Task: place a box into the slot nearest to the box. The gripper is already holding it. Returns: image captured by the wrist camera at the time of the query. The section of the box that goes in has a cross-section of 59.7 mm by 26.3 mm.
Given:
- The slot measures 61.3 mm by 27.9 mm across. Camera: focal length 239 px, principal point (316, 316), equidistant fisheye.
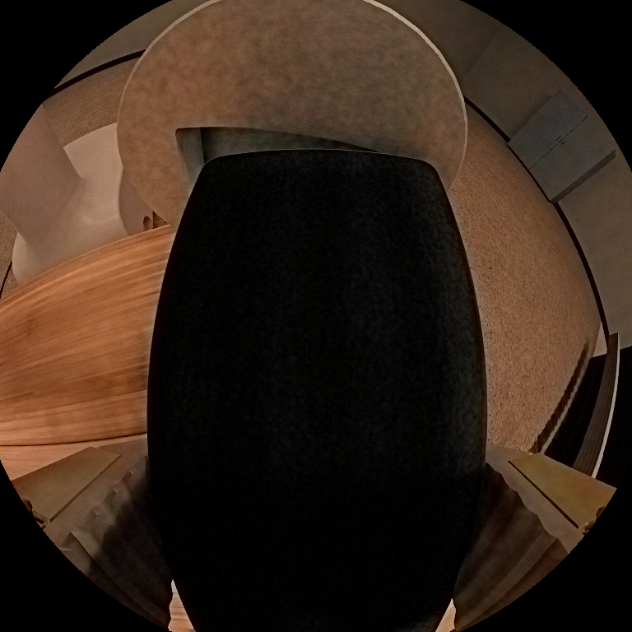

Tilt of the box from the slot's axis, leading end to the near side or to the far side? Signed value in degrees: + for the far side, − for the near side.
-1
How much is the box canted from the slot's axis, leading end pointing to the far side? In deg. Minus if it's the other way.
-1
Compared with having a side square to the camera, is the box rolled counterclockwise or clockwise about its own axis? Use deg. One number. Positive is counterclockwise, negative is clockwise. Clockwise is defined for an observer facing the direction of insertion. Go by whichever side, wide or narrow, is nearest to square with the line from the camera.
+1
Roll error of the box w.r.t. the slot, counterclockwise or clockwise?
Counterclockwise
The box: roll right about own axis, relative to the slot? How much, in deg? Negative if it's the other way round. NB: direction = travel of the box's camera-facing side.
-14
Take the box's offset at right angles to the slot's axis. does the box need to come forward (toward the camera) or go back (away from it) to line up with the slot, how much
forward, 1.9 mm
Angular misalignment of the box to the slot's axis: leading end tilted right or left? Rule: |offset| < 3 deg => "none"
none
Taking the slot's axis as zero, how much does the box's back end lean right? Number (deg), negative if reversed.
-1
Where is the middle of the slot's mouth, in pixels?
(285, 172)
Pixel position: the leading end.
(318, 181)
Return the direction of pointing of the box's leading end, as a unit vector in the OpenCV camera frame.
[0.02, -0.96, 0.28]
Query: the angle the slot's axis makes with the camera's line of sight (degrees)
39 deg
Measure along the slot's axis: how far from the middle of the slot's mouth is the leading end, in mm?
1.4 mm
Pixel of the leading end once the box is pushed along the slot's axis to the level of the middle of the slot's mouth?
(318, 178)
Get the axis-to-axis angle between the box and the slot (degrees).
1 deg
